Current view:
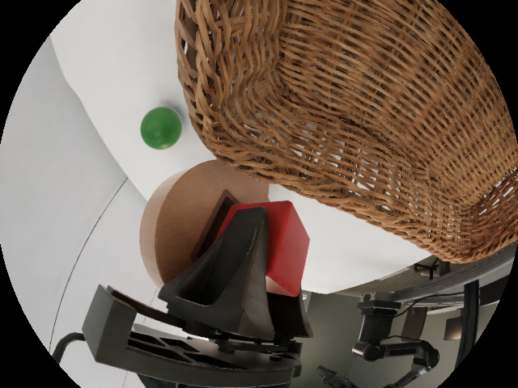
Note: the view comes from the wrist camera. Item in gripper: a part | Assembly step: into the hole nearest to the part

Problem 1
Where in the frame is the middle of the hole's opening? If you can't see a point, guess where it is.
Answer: (233, 240)
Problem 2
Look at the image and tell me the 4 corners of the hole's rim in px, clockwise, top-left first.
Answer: (226, 194), (260, 228), (241, 281), (196, 256)
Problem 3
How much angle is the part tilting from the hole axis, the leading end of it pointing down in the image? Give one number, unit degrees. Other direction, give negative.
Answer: 1
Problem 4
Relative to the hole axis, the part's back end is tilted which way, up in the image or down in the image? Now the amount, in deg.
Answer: up, 1 degree
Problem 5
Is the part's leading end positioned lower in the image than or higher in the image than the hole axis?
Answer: lower
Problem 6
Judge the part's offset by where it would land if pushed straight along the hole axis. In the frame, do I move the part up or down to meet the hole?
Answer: up
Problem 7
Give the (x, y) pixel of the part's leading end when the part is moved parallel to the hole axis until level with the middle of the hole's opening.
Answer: (233, 246)
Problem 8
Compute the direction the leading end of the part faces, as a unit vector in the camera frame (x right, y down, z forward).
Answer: [-0.84, 0.09, 0.53]
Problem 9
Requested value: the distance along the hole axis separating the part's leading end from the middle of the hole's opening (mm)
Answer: 3.9 mm
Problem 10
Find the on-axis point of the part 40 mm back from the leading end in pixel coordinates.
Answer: (283, 251)
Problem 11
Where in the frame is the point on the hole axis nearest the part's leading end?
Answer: (237, 241)
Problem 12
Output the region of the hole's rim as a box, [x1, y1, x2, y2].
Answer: [196, 194, 260, 281]
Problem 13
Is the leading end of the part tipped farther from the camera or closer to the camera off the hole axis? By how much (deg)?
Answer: closer, 4 degrees
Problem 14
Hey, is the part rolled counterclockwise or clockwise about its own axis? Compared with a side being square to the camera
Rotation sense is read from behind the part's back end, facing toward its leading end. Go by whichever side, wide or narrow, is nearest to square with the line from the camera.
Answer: clockwise
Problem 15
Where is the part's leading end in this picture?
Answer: (236, 247)
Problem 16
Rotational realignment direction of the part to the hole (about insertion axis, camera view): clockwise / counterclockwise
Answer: counterclockwise
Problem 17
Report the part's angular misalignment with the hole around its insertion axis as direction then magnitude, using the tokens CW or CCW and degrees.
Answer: CW 4
